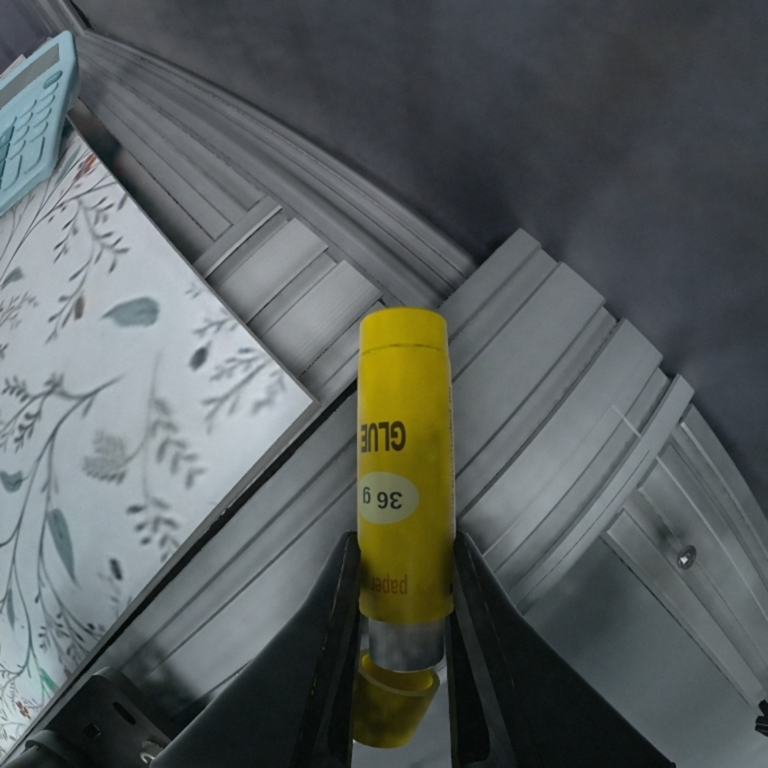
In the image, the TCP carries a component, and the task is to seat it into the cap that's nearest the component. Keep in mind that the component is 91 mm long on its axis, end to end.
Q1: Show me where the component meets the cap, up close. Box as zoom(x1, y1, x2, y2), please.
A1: zoom(210, 350, 620, 760)
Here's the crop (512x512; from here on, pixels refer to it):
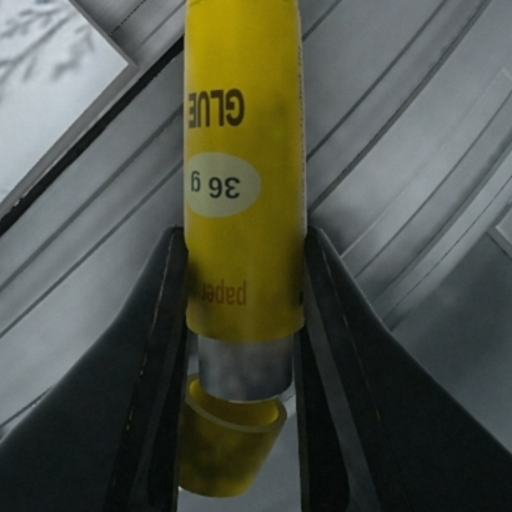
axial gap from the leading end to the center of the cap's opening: 0.008 m
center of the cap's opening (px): (234, 400)
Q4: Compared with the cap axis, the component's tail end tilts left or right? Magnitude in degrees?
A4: 19° left
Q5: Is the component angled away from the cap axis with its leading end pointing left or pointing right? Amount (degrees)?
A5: 19° right
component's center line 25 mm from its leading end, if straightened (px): (286, 284)
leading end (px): (245, 384)
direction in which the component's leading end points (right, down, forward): [0.01, 0.97, -0.24]
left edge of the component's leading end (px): (200, 380)
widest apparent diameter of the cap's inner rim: 92 px
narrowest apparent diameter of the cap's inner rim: 42 px
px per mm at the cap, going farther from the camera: 2.0
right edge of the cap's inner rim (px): (277, 415)
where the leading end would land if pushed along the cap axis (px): (233, 411)
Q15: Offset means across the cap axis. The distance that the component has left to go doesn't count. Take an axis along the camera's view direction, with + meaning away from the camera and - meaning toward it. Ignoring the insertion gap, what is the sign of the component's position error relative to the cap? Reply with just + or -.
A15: -
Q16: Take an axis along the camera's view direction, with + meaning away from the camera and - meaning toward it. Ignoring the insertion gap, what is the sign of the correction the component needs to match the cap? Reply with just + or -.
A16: +
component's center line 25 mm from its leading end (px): (245, 278)
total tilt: 19°
